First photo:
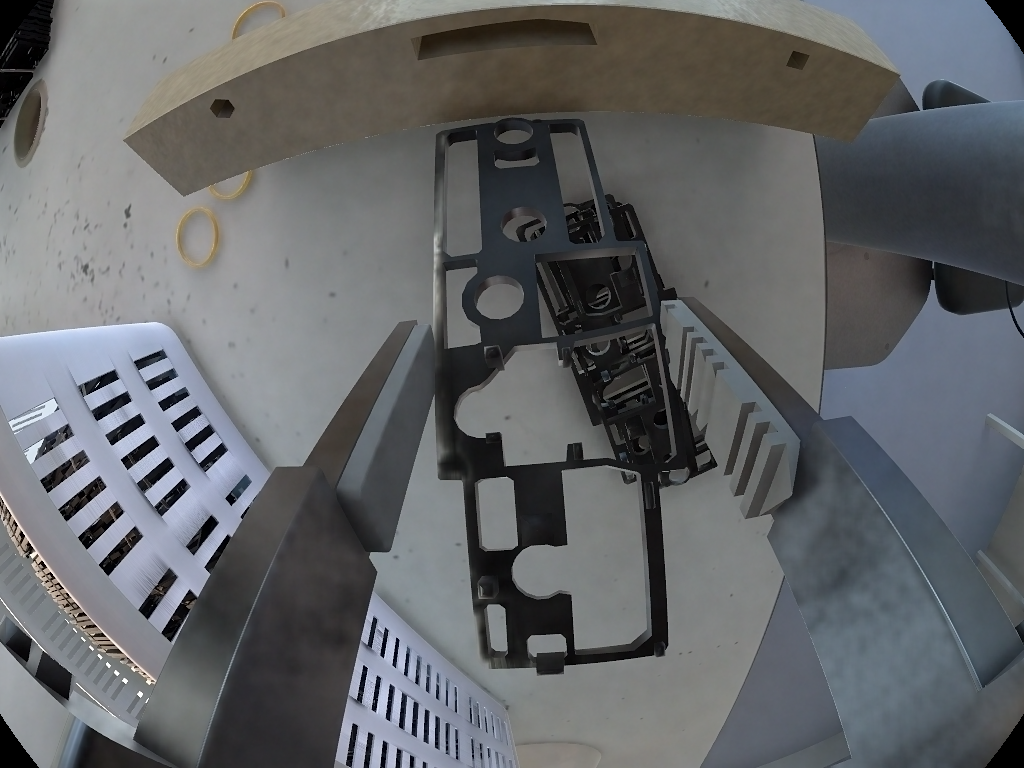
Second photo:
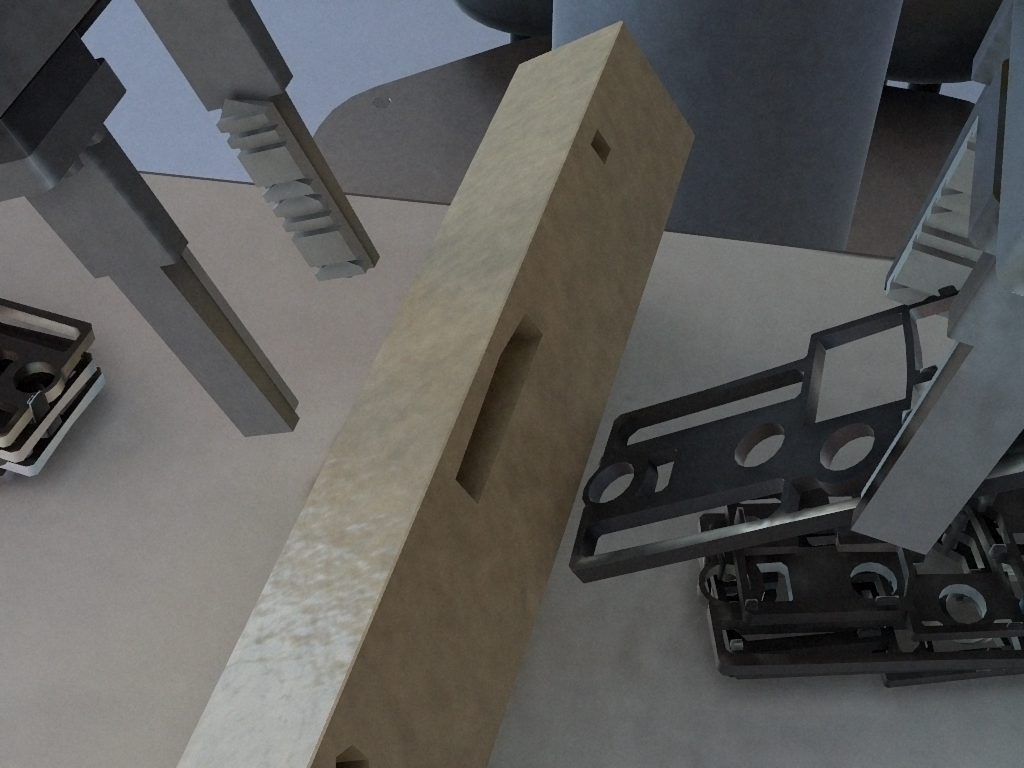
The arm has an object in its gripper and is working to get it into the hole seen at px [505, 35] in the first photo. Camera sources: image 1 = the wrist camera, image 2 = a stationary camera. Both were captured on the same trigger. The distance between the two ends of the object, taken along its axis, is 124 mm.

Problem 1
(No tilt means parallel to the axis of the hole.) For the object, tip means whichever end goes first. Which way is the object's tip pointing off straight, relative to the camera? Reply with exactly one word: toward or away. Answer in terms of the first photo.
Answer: away
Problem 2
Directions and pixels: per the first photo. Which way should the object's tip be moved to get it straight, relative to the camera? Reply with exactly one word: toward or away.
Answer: toward
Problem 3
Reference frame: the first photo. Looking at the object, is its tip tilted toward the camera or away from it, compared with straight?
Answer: away
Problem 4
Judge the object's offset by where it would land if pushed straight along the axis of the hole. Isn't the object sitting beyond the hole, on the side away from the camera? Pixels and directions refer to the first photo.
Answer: Yes
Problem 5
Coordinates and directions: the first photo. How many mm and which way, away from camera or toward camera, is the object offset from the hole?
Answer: 27 mm away from the camera.
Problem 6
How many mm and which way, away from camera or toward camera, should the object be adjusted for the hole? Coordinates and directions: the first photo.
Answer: 27 mm toward the camera.
